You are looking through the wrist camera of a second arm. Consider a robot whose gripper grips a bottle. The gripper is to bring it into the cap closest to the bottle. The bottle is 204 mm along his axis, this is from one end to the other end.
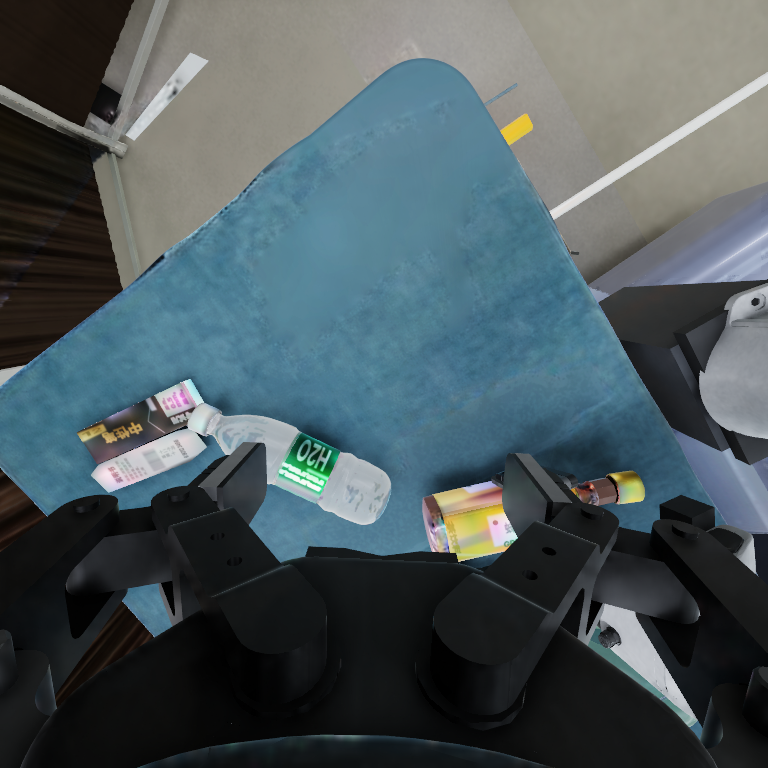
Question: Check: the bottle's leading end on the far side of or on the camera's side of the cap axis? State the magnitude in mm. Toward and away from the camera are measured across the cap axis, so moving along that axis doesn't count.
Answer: Can't tell exactly from this view: probably between 4.0 mm to the camera's side and 8.0 mm to the far side. A closer look or another angle would help.
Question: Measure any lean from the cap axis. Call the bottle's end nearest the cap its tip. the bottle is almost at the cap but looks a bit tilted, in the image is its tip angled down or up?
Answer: its tip is angled up.
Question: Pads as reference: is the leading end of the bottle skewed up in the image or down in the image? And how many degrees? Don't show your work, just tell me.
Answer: 0°
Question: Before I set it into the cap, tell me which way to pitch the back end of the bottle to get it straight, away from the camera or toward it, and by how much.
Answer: Away from the camera by 7°
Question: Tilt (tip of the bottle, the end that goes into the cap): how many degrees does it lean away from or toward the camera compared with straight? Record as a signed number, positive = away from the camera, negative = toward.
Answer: 7°
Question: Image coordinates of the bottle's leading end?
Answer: [608, 489]
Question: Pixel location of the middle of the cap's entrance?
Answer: [611, 489]
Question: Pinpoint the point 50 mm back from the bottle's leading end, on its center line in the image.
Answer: [565, 499]
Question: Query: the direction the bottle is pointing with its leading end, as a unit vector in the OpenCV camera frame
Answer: [0.98, -0.20, 0.06]
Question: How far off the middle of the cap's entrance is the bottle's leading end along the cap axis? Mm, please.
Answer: 4.0 mm
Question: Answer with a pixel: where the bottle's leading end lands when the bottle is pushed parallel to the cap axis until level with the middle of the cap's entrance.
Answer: [612, 489]
